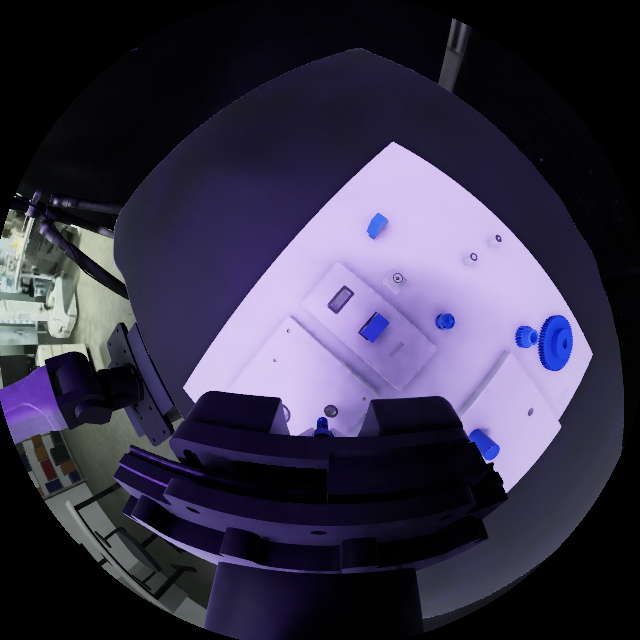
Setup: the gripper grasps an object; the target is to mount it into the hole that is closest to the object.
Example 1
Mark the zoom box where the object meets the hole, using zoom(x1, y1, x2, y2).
zoom(270, 360, 370, 460)
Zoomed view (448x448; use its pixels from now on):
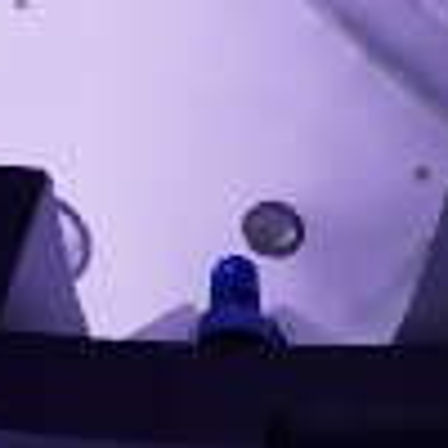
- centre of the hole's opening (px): [272, 229]
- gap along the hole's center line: 29 mm

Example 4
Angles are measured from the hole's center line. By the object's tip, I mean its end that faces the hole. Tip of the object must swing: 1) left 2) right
2

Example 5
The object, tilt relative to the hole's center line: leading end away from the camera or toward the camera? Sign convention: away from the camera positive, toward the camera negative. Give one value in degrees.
-2

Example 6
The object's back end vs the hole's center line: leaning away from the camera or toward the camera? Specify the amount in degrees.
away, 2°

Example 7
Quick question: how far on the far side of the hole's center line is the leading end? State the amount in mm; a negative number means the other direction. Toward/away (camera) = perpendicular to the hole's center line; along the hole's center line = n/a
-1
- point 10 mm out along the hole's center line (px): [266, 248]
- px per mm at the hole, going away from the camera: 4.5
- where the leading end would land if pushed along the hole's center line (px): [258, 218]
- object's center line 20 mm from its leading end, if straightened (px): [213, 323]
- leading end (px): [234, 274]
